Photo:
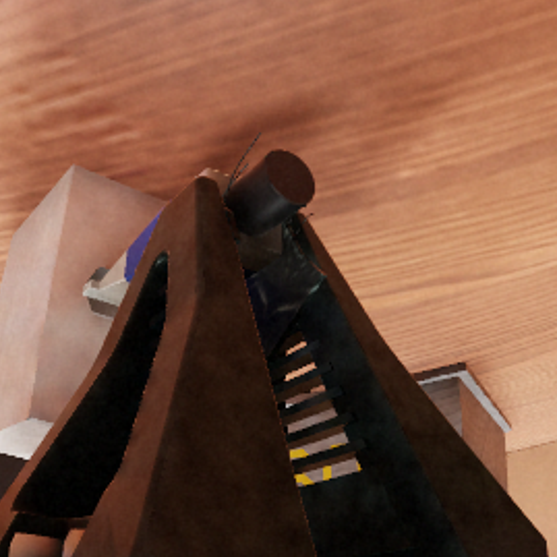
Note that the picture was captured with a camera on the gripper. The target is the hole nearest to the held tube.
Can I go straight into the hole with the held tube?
No. Shift the held tube 2.8 mm away from the camera. Then slide it straight in.
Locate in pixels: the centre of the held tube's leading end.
(124, 303)
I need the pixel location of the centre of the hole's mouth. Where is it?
(128, 300)
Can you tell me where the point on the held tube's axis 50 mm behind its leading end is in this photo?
(244, 212)
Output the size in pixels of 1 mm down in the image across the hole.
4.1
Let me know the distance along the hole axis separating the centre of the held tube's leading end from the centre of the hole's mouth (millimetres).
1.9 mm
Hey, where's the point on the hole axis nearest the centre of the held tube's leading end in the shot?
(132, 297)
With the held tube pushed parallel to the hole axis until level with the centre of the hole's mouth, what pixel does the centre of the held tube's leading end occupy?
(121, 306)
